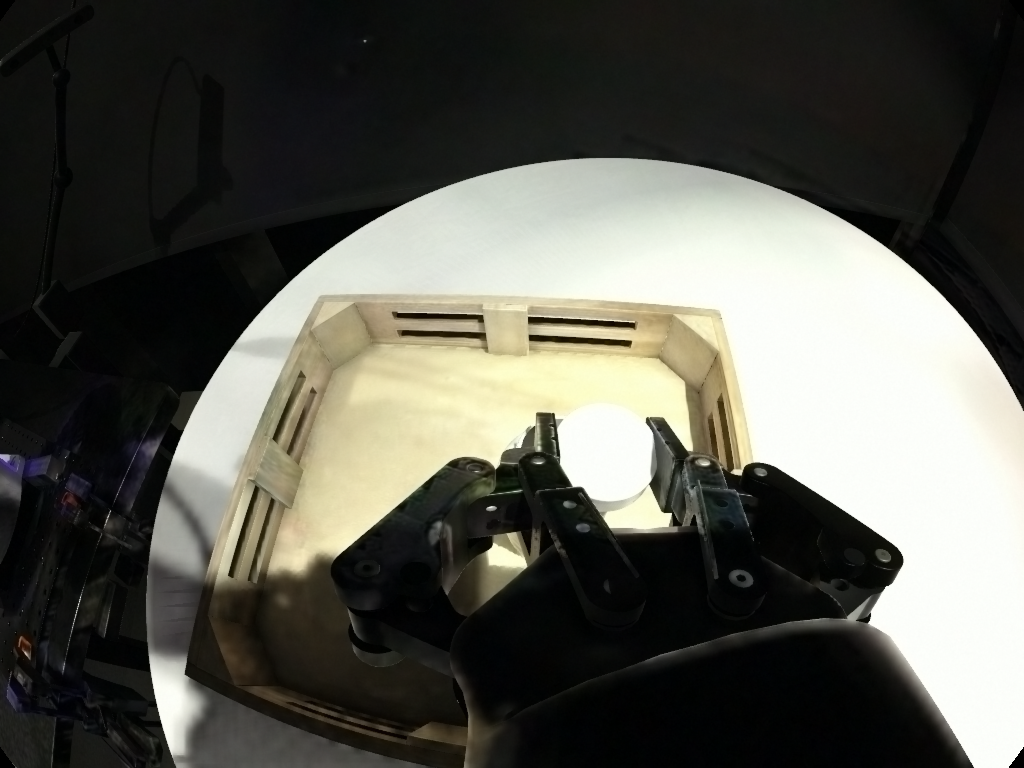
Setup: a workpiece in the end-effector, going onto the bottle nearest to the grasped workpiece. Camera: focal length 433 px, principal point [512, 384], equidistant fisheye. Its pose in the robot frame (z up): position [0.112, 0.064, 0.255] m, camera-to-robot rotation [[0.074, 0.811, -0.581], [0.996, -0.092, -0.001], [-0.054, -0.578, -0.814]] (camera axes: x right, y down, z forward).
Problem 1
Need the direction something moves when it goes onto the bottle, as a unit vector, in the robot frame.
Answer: [0.00, 0.00, -1.00]

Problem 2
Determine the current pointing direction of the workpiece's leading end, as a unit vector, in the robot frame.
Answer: [-0.02, -0.05, -1.00]

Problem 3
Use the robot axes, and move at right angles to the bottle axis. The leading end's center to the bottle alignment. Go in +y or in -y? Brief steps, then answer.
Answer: Move right ≈ -16.8 mm, along [0.31, 0.95, 0.00]
Move away from the camera ≈ 4.6 mm, along [-0.95, 0.31, 0.00]
y: -16.8 × 0.95 + 4.6 × 0.31 = -14.5 mm
Final answer: -y

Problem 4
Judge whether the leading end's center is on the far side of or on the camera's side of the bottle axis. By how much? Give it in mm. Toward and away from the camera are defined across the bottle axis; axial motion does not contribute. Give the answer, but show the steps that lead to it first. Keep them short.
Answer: Leading end at [601, 462], bottle at [559, 451]
Gap along the axis ≈ 6.8 mm
Pushed straight on, it lands at [599, 469]
Its miss has a component of 10.4 px towards the camera
Scale that way ≈ 2.25 px/mm
Offset = 10.4 / 2.25 = 4.6 mm
Final answer: 4.6 mm to the camera's side

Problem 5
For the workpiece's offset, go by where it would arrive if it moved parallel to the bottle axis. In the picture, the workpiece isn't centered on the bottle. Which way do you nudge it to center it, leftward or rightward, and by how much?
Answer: Leftward, 16.8 mm

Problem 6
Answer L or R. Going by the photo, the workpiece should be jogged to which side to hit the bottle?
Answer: L

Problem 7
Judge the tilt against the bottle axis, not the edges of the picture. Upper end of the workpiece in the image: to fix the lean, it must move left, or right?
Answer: left

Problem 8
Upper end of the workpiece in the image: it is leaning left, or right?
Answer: right

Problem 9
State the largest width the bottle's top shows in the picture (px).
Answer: 86

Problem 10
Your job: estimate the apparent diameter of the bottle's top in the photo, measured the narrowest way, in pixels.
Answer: 76

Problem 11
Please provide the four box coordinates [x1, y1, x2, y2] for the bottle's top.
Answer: [516, 414, 602, 492]

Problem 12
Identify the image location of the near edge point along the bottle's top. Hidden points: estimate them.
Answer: [550, 491]

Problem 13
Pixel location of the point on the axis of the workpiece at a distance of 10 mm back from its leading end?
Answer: [606, 450]

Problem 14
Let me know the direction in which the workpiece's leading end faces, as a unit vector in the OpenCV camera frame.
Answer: [0.00, 0.57, 0.82]

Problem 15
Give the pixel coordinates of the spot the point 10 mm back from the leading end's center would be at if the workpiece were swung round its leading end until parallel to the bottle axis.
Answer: [604, 450]
